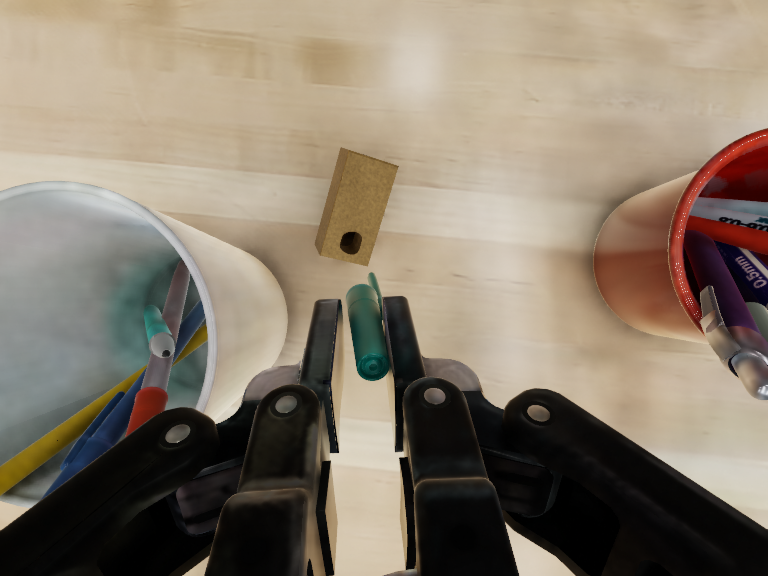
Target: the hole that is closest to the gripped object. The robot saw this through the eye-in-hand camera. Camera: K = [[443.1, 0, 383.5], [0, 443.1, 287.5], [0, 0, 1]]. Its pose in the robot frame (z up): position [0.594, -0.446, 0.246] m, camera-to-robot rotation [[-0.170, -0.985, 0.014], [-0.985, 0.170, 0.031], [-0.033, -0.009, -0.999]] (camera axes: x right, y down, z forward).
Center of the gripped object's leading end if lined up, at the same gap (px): (368, 266)
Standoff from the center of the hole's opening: 33 mm
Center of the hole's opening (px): (350, 242)
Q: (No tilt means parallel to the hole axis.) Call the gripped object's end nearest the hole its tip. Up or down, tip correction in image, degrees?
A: Down 2°
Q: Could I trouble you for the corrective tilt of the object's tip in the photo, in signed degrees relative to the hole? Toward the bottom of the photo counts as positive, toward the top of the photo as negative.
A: +2°
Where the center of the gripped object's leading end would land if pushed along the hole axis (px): (352, 251)
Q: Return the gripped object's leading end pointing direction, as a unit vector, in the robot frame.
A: [0.41, 0.06, -0.91]
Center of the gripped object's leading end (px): (370, 275)
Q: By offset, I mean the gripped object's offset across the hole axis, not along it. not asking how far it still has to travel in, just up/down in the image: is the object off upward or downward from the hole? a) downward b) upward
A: a
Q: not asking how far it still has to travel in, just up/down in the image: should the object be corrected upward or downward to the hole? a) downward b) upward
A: b
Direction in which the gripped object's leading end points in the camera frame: [-0.10, -0.38, 0.92]
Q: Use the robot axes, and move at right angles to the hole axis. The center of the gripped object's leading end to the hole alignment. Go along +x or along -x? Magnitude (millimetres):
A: 3 mm +x
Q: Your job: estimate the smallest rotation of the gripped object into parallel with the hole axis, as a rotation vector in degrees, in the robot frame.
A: [8, 0, 4]
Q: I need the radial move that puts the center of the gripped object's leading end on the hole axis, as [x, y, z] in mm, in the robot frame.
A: [3.4, 0.1, 1.5]
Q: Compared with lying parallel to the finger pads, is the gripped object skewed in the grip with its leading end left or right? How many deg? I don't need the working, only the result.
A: 3° left
